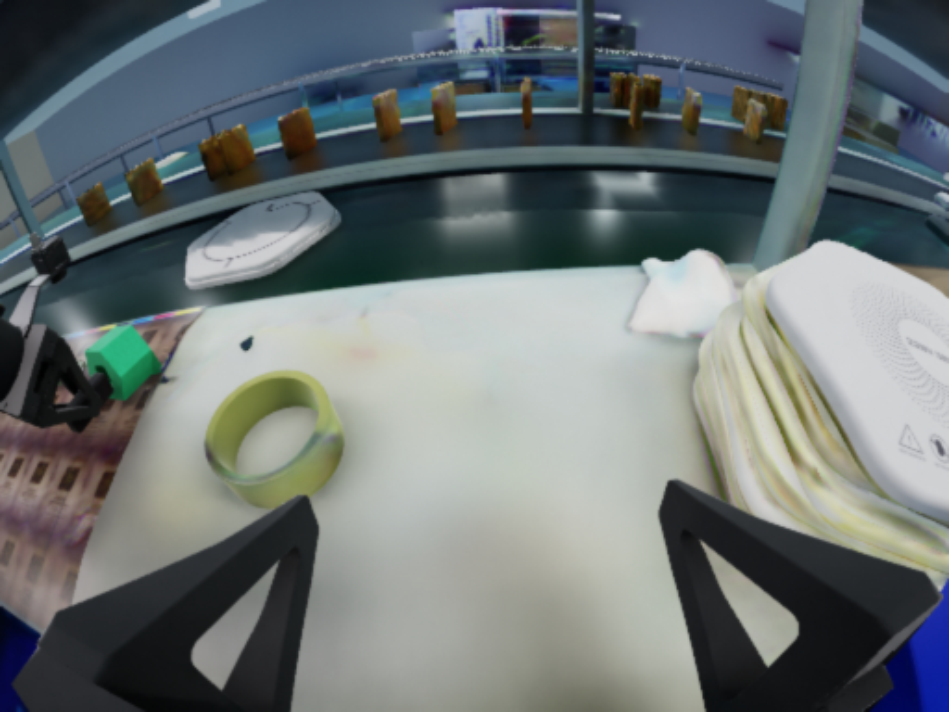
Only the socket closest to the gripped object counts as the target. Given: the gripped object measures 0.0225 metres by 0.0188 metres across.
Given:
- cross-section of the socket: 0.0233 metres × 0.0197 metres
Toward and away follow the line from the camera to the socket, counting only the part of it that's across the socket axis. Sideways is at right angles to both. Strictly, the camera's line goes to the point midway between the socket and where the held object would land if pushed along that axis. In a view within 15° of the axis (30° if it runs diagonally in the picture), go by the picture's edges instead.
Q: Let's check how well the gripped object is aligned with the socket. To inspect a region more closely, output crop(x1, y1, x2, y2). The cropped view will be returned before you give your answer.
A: crop(0, 300, 190, 490)
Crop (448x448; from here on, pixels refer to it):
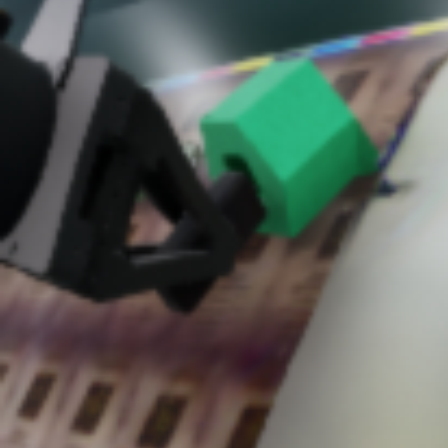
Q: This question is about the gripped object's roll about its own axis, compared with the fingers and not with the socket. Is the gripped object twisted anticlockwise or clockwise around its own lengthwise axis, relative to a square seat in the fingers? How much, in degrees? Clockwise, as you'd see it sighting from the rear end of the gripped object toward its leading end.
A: Can't tell exactly from this view: somewhere between 21.0° clockwise and 16.0° anticlockwise. I'd look again from closer, or from another side.
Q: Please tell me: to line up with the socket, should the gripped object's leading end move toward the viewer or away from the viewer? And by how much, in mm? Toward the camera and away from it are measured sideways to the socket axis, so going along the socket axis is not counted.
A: Hard to tell from this view: somewhere between 15.0 mm toward and 4.0 mm away. A closer look or another angle would help.
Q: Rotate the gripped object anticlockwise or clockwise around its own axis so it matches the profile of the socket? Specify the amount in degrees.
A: Can't tell exactly from this view: probably between 18.0° clockwise and 18.0° anticlockwise. I'd look again from closer, or from another side.
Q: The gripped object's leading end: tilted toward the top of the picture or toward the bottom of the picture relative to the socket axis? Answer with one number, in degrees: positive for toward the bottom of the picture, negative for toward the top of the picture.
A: -5.1
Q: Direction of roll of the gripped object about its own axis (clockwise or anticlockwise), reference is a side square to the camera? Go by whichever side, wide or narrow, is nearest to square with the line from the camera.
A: Clockwise
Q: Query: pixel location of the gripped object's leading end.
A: (248,190)
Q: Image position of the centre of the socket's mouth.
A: (244,180)
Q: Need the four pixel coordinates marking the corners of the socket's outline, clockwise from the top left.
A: (220,154), (243,154), (269,206), (245,203)
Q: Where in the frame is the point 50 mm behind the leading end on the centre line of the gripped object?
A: (175,280)
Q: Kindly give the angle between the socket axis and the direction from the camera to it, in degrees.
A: 65.1°
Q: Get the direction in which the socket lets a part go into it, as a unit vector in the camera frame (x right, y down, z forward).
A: [0.10, -0.54, 0.84]
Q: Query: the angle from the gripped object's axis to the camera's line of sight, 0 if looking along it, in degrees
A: 65.2°
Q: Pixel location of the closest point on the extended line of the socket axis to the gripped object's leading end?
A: (242,181)
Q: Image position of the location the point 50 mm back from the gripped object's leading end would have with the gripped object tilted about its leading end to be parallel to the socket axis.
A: (167,271)
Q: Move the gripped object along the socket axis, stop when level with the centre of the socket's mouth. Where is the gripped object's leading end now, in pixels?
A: (250,188)
